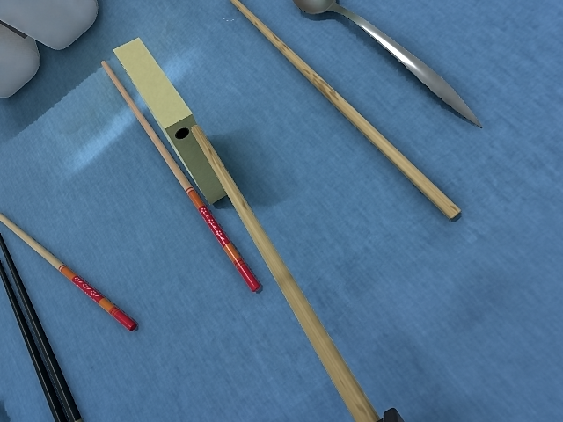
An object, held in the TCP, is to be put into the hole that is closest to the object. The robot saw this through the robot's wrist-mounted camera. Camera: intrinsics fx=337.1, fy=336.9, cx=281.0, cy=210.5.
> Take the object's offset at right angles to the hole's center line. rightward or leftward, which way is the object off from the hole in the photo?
rightward

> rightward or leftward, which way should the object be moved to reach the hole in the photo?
leftward

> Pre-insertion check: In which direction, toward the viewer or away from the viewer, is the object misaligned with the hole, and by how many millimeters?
Toward the viewer, 9.0 mm

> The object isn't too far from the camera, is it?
No, it isn't.

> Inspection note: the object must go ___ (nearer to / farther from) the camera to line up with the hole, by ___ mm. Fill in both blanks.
Farther from, 9.0 mm

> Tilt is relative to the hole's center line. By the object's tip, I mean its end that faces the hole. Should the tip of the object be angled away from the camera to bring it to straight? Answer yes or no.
no

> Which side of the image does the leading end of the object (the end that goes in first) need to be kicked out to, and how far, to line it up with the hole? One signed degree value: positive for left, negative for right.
3.5°

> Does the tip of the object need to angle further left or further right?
Further left
